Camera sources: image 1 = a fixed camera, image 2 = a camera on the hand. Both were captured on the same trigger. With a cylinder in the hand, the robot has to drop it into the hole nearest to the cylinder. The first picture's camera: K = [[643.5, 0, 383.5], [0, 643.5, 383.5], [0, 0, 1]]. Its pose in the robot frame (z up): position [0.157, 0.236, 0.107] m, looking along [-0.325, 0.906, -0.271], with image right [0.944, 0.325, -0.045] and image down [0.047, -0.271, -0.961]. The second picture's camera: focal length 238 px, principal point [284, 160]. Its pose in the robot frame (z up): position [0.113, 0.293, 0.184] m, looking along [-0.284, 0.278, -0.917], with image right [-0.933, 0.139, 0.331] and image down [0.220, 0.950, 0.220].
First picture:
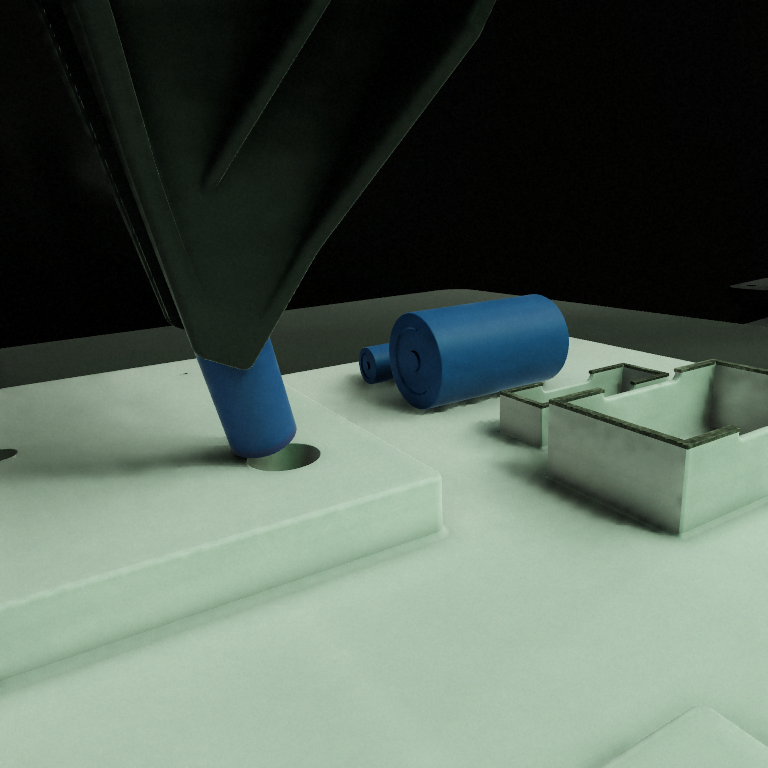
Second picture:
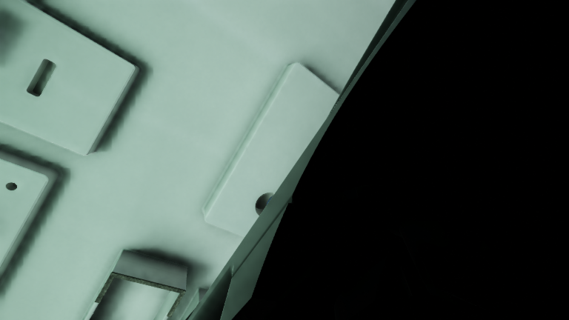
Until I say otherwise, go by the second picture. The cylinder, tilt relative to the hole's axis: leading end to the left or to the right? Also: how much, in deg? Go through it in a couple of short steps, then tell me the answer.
Leading end at [278, 206]
10 mm back along its center line: [283, 208]
If it were straight, that would be at [284, 213]
The difference has a component of 0.8 px to the left
At about 1.67 px/mm, that's 0.8 / 1.67 = 0.5 mm
Its back end leans asin(0.5 / 10) = 3° that way, so its leading end points to the right
Answer: right, 3 degrees

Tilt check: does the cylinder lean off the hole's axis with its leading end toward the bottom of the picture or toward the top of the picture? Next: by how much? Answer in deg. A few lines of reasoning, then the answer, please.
Leading end at [278, 206]
10 mm back along its center line: [283, 208]
If it were straight, that would be at [284, 213]
The difference has a component of 5.4 px toward the top of the picture
At about 1.62 px/mm, that's 5.4 / 1.62 = 3.3 mm
Its back end leans asin(3.3 / 10) = 19° that way, so its leading end points toward the bottom of the picture
Answer: down, 19 degrees
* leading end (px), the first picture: [263, 436]
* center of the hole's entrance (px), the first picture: [283, 456]
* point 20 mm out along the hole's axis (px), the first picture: [276, 373]
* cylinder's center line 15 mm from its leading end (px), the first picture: [246, 385]
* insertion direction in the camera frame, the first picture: [0.05, 0.96, 0.27]
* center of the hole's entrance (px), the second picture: [268, 205]
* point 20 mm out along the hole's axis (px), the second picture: [278, 220]
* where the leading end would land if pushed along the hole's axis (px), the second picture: [276, 204]
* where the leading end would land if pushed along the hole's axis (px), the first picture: [265, 453]

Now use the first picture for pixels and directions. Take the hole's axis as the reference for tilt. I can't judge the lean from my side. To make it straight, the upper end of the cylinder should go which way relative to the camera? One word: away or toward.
away
